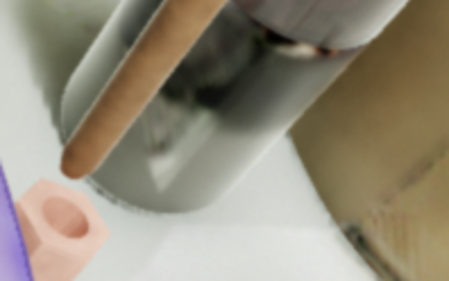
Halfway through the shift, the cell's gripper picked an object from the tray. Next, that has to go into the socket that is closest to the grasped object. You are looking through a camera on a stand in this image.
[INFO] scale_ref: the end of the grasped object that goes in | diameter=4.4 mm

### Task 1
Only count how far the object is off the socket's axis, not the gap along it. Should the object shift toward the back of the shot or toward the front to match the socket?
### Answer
Toward the front

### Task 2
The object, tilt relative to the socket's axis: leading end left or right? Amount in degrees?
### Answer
Right, 4°

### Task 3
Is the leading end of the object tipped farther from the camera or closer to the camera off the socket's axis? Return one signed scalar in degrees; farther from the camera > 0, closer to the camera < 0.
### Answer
+8

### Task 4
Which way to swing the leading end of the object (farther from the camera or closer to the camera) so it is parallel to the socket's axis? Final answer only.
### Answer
Closer

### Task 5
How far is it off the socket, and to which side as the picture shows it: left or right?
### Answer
3 mm to the left

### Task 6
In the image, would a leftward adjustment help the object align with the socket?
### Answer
No

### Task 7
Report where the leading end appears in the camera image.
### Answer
(71, 170)

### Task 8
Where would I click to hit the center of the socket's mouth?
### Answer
(65, 217)

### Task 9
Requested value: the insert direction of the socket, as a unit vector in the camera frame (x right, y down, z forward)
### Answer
[-0.66, 0.71, 0.24]

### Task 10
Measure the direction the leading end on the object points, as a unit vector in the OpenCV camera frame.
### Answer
[-0.60, 0.70, 0.38]

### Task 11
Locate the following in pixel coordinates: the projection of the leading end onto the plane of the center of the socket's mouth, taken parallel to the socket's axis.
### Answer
(62, 180)

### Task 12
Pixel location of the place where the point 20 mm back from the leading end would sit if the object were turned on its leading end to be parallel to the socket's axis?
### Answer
(191, 32)

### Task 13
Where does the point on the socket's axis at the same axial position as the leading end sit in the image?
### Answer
(75, 206)
